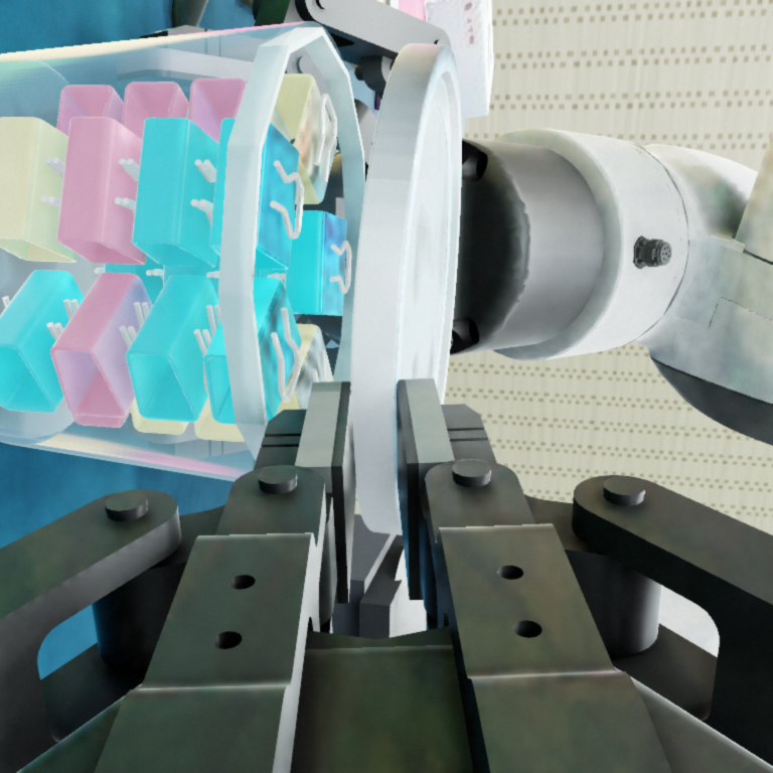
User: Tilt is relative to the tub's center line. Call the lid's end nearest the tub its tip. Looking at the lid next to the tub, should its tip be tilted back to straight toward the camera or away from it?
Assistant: Its tip should be tilted back away from the camera.

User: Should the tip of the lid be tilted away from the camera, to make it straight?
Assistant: Yes

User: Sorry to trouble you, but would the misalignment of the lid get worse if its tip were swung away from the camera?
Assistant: No

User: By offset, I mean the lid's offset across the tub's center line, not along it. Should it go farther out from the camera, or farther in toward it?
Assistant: Farther in toward the camera, 6.5 mm.

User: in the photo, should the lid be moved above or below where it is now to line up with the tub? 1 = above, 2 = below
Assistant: 1

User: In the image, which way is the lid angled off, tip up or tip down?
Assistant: Tip up
